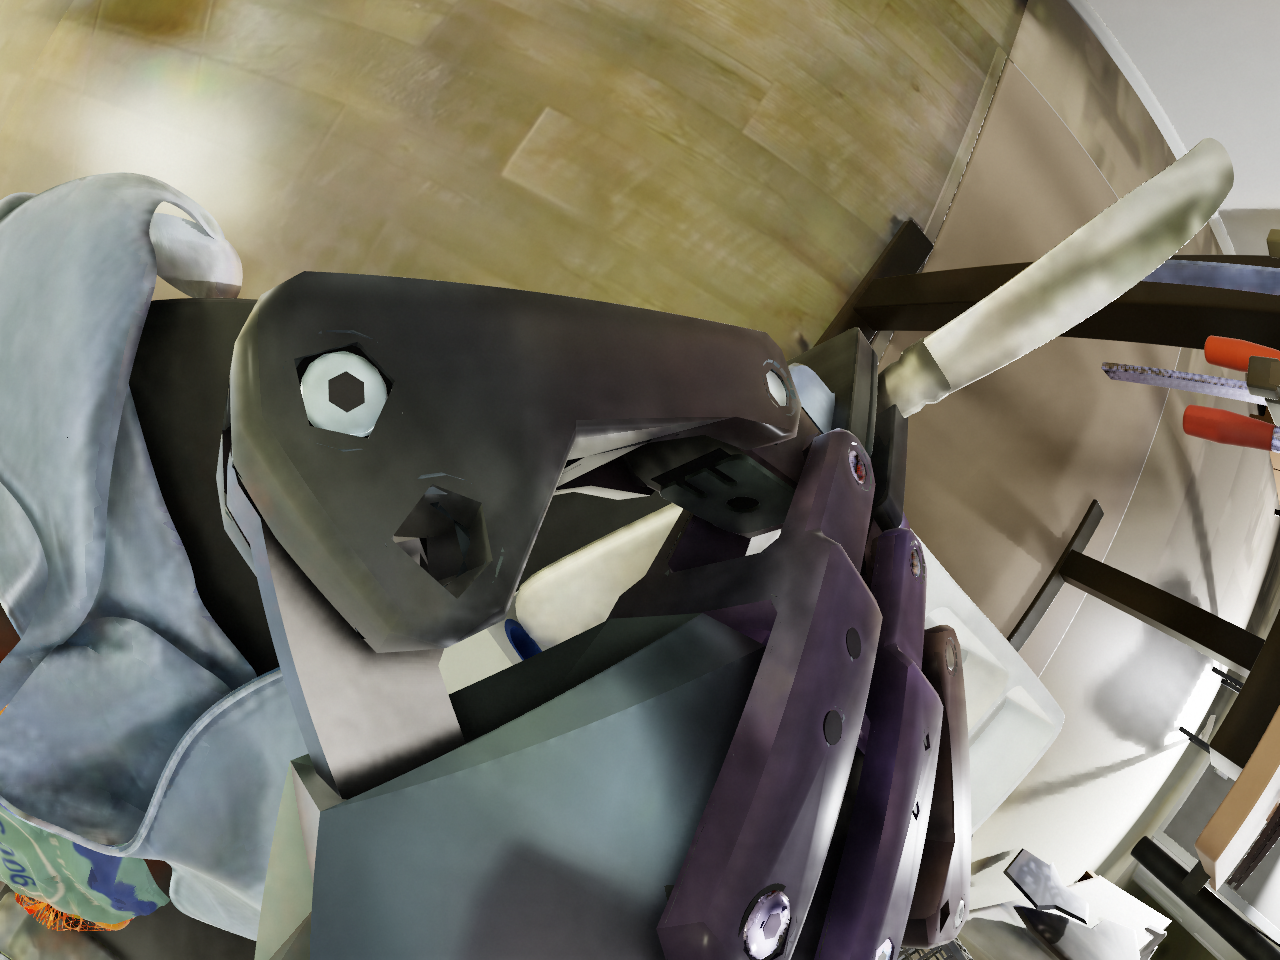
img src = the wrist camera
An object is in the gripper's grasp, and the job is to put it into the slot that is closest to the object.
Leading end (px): (524, 627)
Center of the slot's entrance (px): (535, 660)
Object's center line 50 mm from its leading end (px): (673, 539)
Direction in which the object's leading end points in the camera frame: [-0.77, 0.52, 0.37]
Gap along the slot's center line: 2.5 mm
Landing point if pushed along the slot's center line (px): (519, 630)

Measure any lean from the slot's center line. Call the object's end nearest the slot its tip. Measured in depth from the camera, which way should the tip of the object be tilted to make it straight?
Away from the camera

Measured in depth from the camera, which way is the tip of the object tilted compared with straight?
Toward the camera

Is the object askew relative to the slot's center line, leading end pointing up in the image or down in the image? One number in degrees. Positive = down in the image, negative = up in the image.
1

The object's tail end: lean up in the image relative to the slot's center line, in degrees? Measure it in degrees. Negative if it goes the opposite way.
1

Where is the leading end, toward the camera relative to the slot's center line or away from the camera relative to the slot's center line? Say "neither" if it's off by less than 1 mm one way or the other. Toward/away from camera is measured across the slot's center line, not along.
neither

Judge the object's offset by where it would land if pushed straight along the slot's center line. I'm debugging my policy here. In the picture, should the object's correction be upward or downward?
Downward
